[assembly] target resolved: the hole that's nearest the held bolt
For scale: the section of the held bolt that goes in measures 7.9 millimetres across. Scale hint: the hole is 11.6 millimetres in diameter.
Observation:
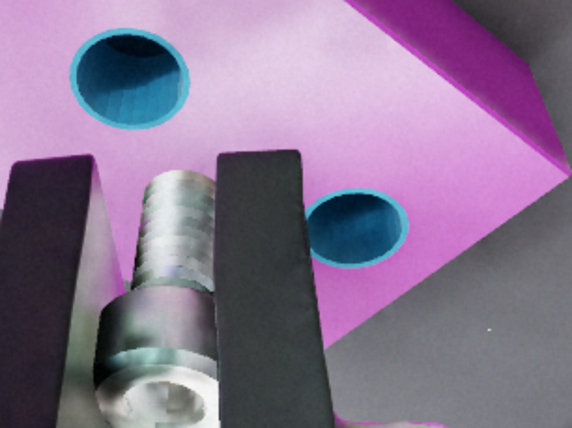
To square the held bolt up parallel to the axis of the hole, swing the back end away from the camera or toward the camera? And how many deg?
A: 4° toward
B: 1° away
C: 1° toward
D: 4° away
A
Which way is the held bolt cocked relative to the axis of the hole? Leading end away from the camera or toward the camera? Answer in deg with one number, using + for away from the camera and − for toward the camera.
-4
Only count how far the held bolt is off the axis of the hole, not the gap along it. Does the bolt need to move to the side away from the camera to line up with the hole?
No
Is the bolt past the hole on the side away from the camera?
Yes
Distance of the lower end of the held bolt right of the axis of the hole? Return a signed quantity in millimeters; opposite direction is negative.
7
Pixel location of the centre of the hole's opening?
[129, 81]
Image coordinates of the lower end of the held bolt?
[183, 200]
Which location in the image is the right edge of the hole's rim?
[183, 87]
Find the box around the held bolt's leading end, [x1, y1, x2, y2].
[143, 169, 225, 228]
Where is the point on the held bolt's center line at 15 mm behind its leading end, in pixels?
[172, 321]
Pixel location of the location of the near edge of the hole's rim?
[134, 34]
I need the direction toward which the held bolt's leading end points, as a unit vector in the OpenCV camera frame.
[0.08, -0.71, 0.70]
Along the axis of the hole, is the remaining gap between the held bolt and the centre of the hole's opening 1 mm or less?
No
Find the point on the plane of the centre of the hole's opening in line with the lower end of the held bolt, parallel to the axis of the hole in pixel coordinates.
[191, 101]
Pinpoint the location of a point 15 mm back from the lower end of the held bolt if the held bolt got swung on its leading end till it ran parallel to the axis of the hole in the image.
[175, 314]
